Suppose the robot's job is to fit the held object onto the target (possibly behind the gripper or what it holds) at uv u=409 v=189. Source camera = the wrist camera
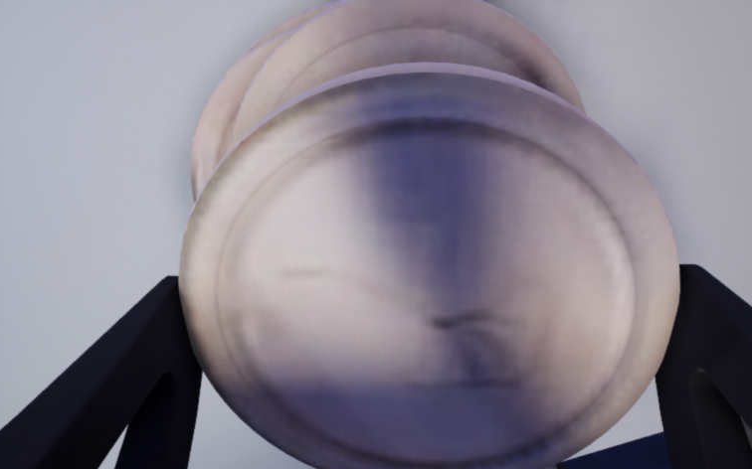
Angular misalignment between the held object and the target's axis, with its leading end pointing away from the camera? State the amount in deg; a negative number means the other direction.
4.3
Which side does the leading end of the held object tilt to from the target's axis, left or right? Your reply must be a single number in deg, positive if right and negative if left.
3.4
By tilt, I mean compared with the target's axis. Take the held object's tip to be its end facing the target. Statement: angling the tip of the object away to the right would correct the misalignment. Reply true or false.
false
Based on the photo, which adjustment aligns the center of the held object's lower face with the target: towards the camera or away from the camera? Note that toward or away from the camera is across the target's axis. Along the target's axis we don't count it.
Towards
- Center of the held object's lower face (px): (419, 297)
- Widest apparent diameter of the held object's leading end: 460 px
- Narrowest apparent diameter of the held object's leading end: 394 px
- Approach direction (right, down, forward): [0.00, -0.50, 0.87]
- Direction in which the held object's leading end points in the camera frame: [0.07, -0.44, 0.90]
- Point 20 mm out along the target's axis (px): (414, 233)
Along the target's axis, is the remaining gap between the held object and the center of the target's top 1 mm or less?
No
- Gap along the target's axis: 29.8 mm
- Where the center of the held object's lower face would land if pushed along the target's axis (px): (410, 219)
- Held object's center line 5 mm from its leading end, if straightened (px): (421, 315)
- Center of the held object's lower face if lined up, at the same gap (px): (418, 262)
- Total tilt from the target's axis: 5.5°
